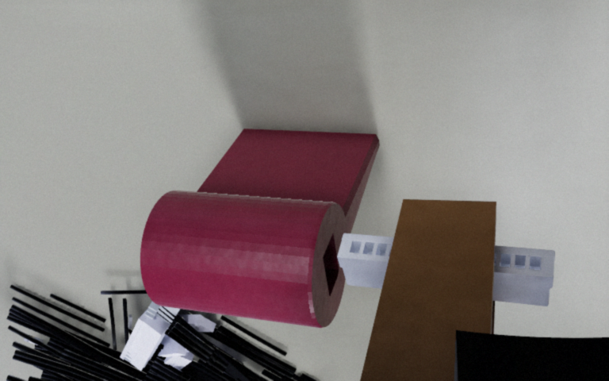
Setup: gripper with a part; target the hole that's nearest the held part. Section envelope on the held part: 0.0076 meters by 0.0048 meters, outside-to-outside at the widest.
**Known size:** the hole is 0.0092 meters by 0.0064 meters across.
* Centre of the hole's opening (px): [331, 264]
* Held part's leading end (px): [343, 259]
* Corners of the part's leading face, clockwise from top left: [343, 232], [350, 261], [344, 285], [336, 257]
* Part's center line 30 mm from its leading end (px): [544, 278]
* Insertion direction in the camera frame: [-0.94, -0.07, 0.32]
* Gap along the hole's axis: 4 mm
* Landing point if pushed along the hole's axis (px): [318, 256]
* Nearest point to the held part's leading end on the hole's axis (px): [354, 267]
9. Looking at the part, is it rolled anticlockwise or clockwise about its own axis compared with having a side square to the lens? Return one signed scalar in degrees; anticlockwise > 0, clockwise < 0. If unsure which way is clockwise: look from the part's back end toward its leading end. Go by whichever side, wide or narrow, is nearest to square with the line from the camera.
-35
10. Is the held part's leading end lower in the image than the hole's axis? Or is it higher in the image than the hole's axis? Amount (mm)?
Higher, 1 mm
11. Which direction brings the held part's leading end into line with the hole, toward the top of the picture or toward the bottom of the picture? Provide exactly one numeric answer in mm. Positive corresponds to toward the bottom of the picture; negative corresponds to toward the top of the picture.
+1
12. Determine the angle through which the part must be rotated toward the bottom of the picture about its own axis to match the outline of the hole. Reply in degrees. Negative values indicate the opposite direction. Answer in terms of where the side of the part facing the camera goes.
-11
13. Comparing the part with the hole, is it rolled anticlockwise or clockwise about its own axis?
Anticlockwise
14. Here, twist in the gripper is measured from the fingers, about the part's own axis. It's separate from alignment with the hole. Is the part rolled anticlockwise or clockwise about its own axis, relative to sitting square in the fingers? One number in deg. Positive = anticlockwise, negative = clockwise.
+10
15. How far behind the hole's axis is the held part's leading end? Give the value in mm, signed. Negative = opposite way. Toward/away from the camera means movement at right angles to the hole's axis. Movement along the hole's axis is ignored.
-8
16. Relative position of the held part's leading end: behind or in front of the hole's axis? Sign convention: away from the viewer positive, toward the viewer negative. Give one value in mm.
-8
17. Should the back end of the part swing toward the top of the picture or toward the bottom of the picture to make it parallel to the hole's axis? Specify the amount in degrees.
0°
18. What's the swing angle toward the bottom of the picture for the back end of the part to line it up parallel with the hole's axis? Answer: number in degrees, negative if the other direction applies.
0
